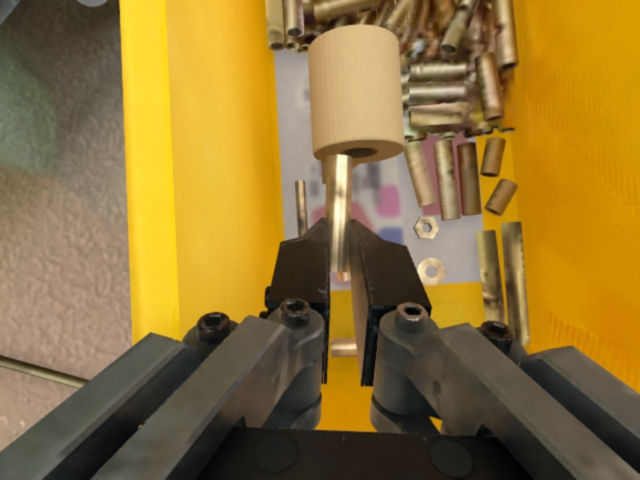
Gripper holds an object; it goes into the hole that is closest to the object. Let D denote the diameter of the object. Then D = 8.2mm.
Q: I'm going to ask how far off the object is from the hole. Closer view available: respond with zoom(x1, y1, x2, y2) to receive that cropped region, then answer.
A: zoom(270, 130, 410, 270)
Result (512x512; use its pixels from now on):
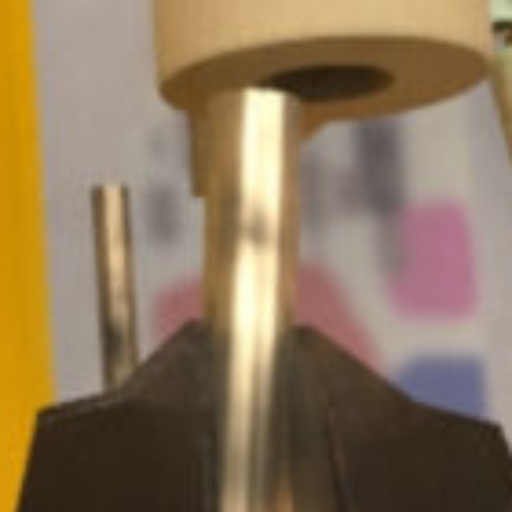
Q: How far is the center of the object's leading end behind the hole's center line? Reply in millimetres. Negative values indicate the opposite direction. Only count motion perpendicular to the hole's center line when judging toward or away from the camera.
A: -5
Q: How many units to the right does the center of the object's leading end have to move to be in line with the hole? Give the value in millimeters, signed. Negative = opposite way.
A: 6
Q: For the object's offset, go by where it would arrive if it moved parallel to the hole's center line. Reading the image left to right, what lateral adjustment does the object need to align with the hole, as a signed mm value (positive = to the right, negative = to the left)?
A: +6 mm
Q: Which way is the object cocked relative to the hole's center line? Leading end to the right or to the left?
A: right
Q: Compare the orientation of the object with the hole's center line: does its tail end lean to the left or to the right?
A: left
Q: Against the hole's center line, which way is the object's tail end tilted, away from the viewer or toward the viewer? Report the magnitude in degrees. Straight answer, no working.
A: 1° toward
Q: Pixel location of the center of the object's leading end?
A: (255, 102)
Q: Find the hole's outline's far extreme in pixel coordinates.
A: (323, 102)
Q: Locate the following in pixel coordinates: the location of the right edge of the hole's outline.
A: (396, 79)
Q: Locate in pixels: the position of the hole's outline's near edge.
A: (324, 64)
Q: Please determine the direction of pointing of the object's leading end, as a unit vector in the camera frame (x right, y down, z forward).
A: [0.03, -1.00, 0.06]
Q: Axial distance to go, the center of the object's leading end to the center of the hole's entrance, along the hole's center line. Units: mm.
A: 2 mm
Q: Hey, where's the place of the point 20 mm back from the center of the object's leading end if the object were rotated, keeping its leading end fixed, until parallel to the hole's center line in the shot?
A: (267, 325)
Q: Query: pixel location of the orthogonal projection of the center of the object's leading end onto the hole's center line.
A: (325, 110)
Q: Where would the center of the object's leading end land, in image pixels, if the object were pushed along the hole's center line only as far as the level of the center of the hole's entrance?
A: (253, 75)
